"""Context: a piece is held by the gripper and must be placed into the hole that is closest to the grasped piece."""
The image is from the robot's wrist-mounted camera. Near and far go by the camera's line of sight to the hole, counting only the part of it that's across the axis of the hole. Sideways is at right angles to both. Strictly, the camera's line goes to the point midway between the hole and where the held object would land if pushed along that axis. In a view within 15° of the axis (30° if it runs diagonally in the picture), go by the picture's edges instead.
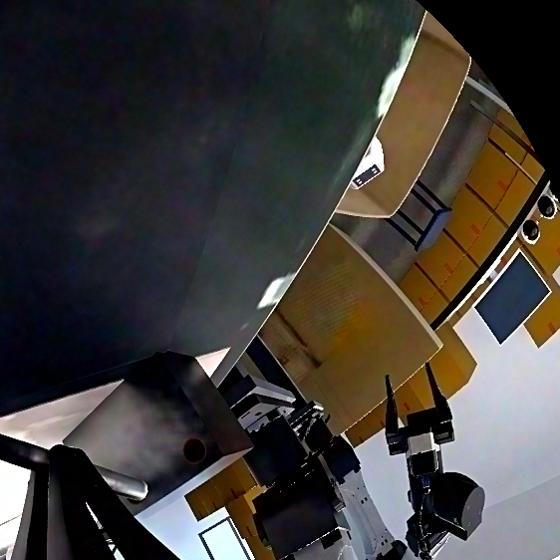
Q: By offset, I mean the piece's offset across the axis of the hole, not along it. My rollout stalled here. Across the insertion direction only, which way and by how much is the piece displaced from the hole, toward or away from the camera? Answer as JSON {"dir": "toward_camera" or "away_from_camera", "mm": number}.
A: {"dir": "toward_camera", "mm": 7.4}
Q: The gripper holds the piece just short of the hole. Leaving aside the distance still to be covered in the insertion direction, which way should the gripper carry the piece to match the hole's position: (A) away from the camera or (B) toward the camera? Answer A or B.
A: A
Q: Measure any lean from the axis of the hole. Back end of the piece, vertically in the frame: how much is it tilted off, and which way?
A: 20°, up
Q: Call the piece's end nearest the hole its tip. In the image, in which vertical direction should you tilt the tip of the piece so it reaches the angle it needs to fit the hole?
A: Up
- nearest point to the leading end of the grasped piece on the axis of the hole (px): (128, 495)
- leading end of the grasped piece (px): (139, 490)
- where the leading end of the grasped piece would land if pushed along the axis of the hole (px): (146, 488)
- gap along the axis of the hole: 5.3 mm
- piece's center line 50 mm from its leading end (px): (56, 465)
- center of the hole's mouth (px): (134, 493)
